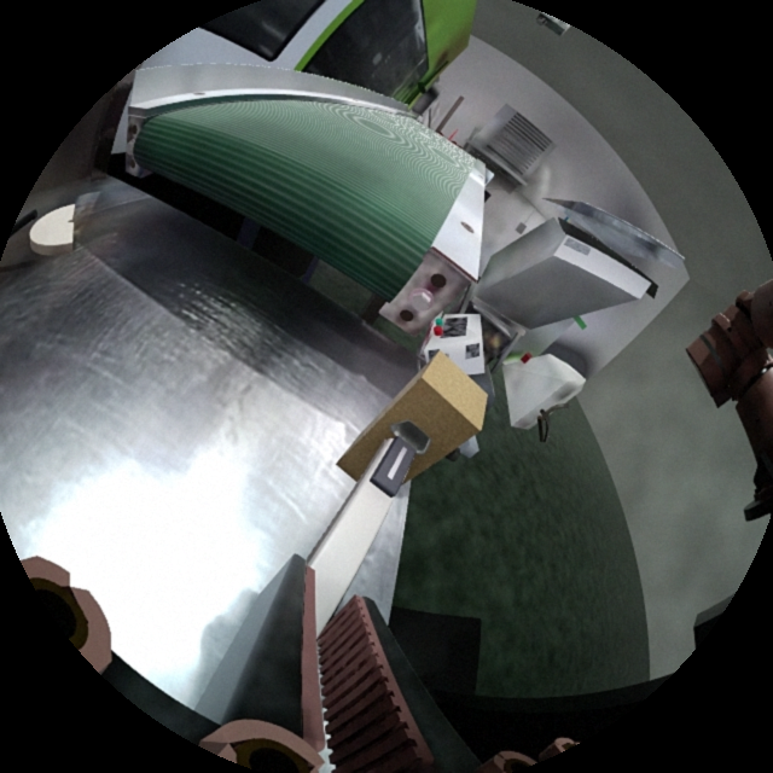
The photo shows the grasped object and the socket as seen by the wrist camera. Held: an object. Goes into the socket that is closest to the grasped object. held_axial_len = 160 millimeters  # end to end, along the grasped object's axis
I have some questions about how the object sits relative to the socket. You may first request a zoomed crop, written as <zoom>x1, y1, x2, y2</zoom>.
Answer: <zoom>310, 390, 470, 550</zoom>
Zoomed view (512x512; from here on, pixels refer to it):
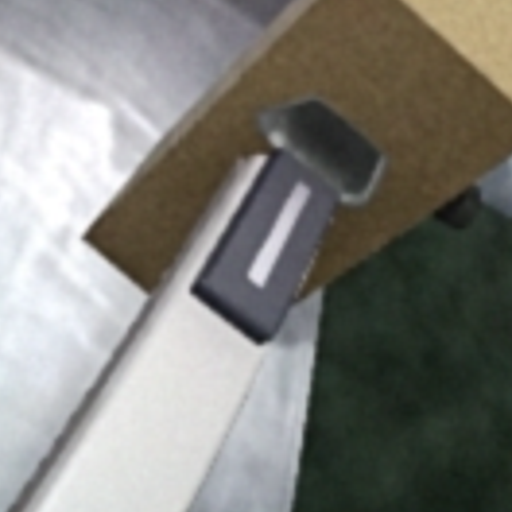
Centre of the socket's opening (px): [325, 148]
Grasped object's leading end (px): [294, 182]
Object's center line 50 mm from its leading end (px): [136, 464]
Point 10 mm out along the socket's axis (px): [302, 191]
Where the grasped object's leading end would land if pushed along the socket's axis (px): [303, 165]
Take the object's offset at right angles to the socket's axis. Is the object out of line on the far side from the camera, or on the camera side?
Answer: On the far side from the camera, 5.1 mm.
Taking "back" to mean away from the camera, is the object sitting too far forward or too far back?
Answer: too far back
